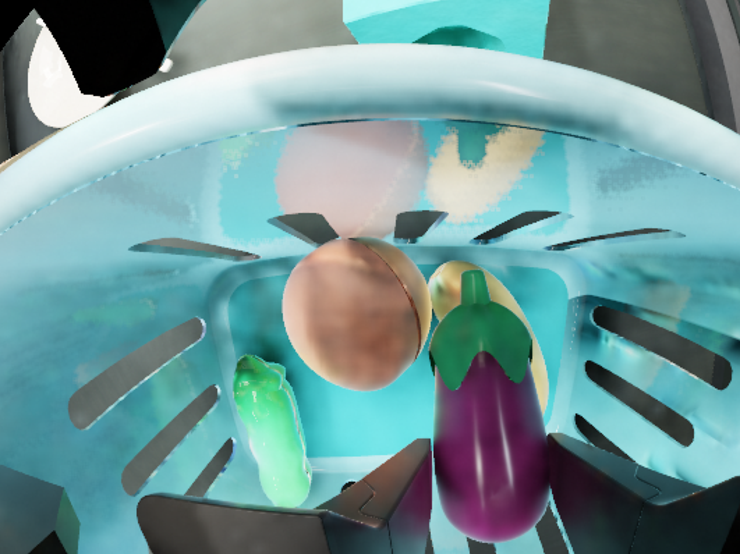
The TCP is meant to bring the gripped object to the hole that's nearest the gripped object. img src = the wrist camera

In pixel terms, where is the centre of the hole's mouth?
[452, 56]

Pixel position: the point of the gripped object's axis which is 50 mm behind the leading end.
[490, 447]

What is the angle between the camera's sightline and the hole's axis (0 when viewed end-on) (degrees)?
55°

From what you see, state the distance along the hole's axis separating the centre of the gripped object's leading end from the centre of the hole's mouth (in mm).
64.4 mm

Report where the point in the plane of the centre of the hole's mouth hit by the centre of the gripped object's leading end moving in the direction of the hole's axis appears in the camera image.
[444, 60]

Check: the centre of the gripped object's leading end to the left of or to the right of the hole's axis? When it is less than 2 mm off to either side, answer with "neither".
Left

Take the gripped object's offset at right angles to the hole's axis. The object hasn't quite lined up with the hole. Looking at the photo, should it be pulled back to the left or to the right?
It should be pulled back to the right.

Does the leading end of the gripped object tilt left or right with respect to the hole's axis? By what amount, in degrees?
0°

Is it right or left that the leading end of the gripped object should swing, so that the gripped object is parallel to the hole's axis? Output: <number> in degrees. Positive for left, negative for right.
0

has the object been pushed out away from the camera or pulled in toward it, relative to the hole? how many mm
pushed out away from the camera, 1.6 mm

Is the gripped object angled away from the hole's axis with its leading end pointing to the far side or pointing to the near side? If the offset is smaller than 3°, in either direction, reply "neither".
neither
